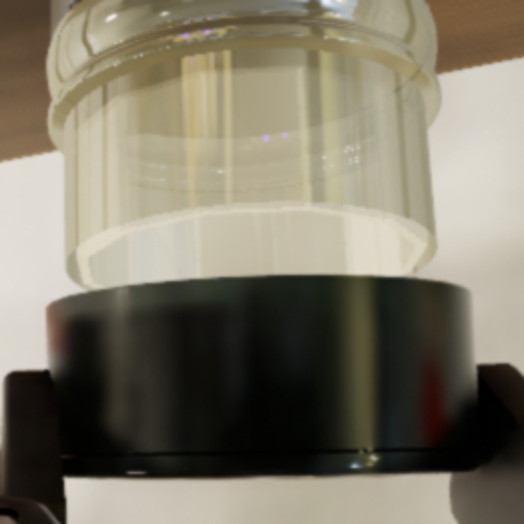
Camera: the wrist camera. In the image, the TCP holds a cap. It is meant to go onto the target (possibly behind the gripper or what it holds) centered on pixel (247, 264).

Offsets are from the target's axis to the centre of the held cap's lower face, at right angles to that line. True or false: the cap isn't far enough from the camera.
True
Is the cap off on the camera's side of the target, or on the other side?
the camera's side
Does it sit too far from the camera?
No.
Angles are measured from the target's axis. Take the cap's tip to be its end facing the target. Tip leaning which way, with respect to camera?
Toward the camera.
